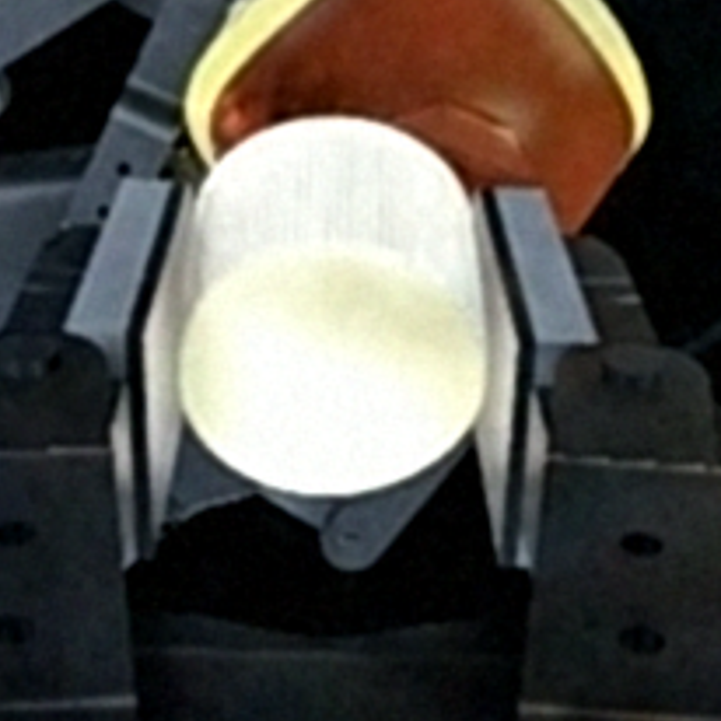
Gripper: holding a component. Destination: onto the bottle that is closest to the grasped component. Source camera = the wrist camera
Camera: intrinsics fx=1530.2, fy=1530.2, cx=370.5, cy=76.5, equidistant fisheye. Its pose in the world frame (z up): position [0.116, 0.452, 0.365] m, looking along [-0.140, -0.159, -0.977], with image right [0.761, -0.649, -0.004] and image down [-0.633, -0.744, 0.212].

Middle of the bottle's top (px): (447, 254)
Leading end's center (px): (335, 241)
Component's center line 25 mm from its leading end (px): (332, 380)
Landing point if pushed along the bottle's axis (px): (336, 228)
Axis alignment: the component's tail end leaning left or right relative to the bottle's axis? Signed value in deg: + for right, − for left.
0
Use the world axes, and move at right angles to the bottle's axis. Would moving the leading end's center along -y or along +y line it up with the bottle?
-y
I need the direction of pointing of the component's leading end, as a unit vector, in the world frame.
[0.13, 0.18, -0.97]
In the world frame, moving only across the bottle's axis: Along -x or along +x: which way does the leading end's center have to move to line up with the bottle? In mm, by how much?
+x, 7 mm
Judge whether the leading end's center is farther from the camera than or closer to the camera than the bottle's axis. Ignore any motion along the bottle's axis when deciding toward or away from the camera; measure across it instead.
Closer
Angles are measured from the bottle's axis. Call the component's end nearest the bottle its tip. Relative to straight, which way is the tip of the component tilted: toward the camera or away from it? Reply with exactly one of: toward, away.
toward
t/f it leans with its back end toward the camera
false
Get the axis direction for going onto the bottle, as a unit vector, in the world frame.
[0.00, 0.00, -1.00]
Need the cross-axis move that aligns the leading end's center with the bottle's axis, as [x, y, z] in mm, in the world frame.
[7.3, -10.3, 0.0]
